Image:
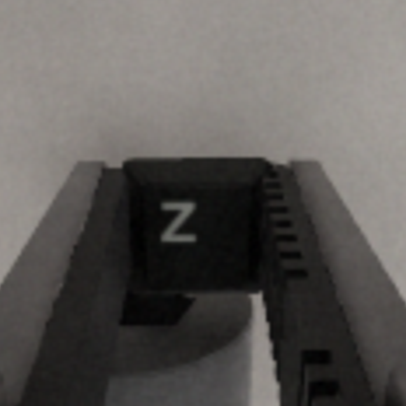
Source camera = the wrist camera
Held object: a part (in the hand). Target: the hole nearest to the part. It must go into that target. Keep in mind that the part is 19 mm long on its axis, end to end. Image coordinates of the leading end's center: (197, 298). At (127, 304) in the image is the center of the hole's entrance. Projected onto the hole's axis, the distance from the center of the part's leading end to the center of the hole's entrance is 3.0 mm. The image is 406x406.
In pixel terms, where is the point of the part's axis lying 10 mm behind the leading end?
(197, 228)

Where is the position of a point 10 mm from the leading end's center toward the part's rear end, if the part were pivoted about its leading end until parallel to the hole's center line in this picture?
(197, 228)

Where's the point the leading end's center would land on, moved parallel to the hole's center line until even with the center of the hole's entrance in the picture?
(197, 318)

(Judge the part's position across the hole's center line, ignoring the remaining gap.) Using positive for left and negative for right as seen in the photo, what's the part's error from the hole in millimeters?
-9.7 mm

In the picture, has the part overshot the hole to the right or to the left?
It has overshot to the right.

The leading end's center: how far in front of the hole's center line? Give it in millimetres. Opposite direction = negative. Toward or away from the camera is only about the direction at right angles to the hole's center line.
+4.6

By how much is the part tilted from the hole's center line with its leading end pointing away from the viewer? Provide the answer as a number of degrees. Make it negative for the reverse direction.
0

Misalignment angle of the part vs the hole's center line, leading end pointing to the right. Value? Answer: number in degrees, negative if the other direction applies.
0
